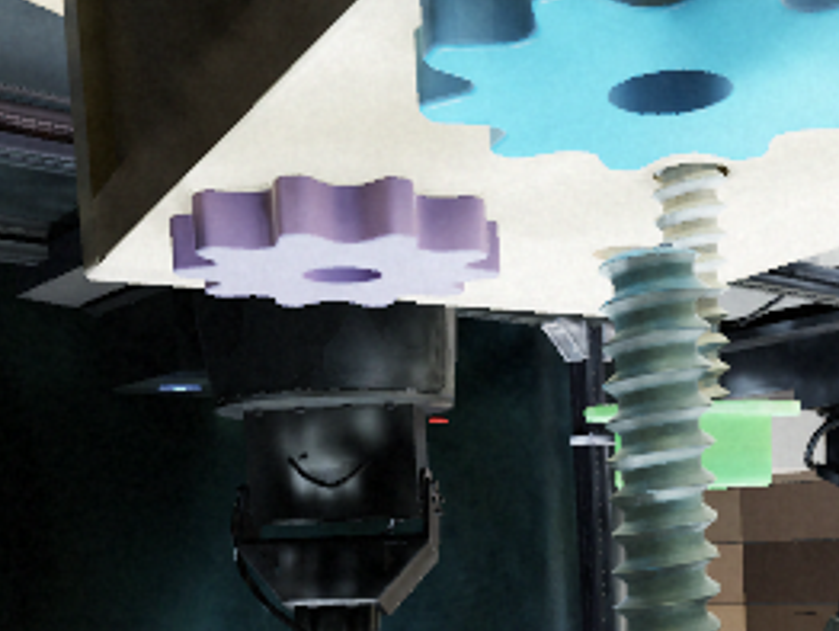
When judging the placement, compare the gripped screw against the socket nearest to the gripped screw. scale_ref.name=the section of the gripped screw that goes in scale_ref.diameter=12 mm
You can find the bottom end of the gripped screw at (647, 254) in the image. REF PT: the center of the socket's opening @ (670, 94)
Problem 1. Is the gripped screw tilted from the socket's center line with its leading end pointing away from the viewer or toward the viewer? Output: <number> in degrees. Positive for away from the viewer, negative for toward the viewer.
-4
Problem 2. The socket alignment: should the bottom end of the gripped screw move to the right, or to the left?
right
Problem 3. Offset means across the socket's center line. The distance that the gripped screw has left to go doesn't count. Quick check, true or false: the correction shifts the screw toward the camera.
False
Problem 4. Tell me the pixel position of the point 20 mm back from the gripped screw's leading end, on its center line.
(655, 446)
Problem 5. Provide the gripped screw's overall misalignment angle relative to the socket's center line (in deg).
4
